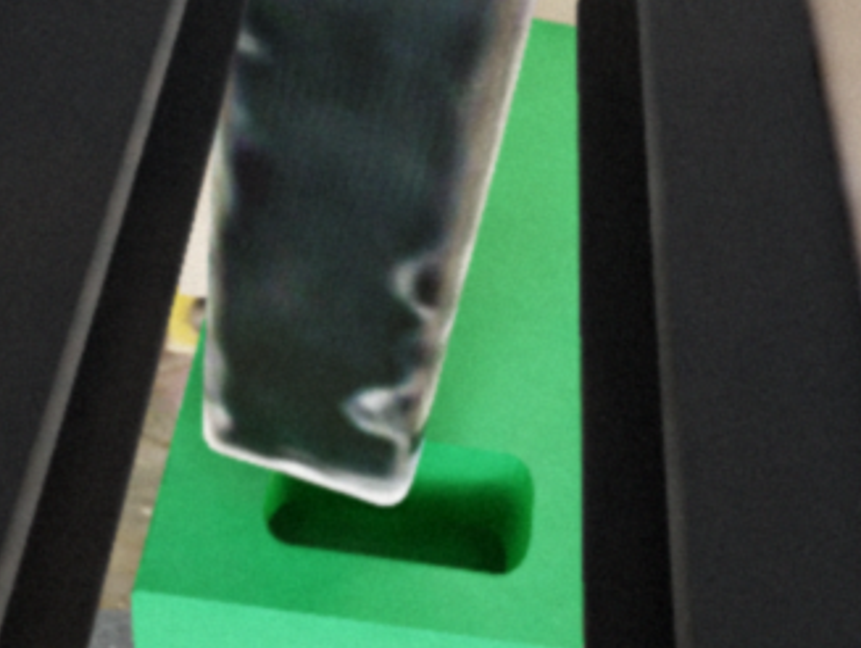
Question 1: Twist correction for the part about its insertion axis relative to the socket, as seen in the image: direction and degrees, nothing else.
counterclockwise 10°
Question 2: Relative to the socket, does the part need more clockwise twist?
No.
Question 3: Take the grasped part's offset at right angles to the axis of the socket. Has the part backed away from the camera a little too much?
Yes
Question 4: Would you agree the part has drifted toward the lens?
No
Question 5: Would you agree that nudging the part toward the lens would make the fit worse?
No
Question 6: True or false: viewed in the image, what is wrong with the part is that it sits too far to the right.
False
